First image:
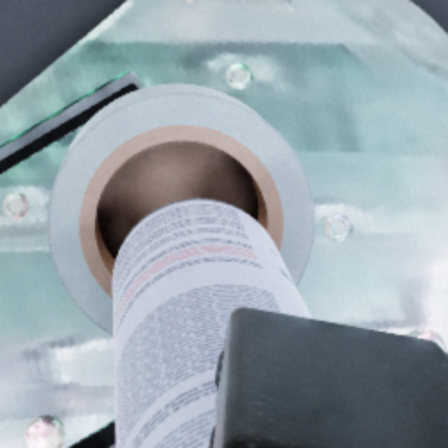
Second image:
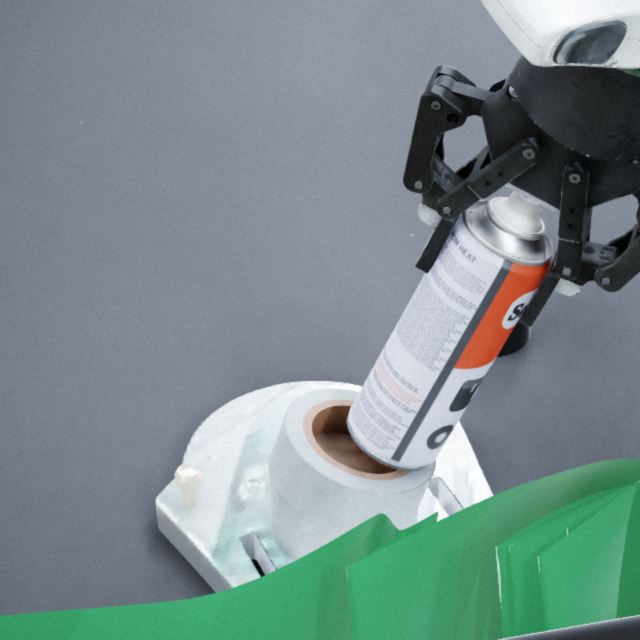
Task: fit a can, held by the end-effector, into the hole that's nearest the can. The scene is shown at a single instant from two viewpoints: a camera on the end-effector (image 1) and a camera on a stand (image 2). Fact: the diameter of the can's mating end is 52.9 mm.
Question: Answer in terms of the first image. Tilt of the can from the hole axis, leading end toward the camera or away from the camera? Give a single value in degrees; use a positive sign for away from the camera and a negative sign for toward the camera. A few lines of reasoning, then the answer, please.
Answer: If it were straight, the can would be seen about 18° from end-on
It's seen about 24° from end-on
Its rear end leans 24 - 18 = 6° away from the camera, so its leading end points toward the camera
So: -6
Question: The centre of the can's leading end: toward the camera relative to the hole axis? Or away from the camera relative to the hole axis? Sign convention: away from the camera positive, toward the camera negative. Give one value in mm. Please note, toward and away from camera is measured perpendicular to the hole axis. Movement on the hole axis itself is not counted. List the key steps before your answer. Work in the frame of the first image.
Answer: The first image: leading end at [196, 275], hole at [181, 226]
The second image: leading end at [390, 438], hole at [361, 439]
Let g be the gap along the axis, d the offset away from the first image's camera, and s the offset to the right in the first image
s ≈ 0.6 mm
In the first image it looks 16.1 mm out along the axis: 0.26 g + 0.97 d = 16.1
In the second image it looks 6.5 mm out along the axis: 0.81 g + 0.22 d + 0.54 s = 6.5
Solving: g = 3.4 mm, d = 15.7 mm
So: 15.7
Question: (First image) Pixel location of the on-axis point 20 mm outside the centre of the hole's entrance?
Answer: [185, 243]
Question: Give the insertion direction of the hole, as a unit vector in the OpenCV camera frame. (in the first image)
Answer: [-0.02, -0.14, 0.99]
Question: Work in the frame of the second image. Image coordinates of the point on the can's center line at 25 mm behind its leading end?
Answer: [410, 403]
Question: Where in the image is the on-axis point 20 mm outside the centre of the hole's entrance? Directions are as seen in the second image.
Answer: [372, 410]
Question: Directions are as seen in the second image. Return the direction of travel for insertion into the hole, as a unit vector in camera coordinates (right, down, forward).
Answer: [-0.30, 0.78, 0.55]
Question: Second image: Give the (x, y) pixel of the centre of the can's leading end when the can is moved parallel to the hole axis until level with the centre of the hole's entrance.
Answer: [388, 443]
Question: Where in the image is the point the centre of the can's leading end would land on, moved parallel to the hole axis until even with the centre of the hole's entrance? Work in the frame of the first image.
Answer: [195, 272]
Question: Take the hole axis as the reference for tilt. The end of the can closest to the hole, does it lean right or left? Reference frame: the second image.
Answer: It leans left.
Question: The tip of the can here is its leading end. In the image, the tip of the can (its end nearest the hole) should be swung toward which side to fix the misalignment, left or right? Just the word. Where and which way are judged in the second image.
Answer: right
